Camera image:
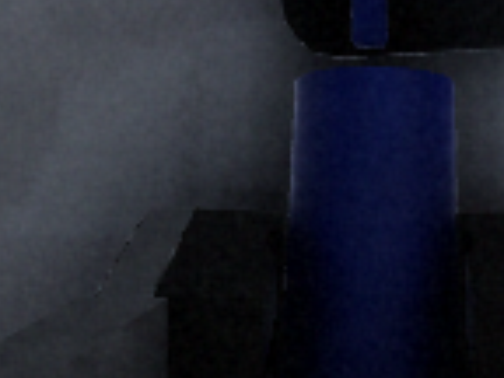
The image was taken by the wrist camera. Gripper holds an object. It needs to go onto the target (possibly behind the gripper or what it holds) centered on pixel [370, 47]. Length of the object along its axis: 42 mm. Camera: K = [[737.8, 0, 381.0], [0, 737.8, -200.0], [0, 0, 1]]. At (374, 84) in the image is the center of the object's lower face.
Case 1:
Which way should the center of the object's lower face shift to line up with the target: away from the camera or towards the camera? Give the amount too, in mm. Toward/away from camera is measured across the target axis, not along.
Can't tell exactly from this view: probably between 12 mm towards and 3 mm away. I'd look again from closer, or from another side.
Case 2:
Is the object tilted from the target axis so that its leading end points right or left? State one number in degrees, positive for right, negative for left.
3.8
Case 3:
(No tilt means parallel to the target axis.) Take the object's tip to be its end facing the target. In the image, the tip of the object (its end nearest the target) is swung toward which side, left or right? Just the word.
right
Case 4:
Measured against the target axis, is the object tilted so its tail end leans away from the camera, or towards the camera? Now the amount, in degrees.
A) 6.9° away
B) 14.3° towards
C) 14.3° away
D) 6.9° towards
D
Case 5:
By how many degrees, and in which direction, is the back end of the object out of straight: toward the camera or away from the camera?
6.9°, toward the camera
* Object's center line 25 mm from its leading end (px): (371, 343)
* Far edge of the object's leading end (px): (374, 99)
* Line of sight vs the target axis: 83.2°
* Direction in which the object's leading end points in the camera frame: [0.01, -0.85, 0.53]
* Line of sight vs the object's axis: 79.0°
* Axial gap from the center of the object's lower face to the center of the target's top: 4 mm
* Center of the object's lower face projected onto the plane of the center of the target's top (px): (373, 47)
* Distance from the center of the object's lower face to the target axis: 1 mm
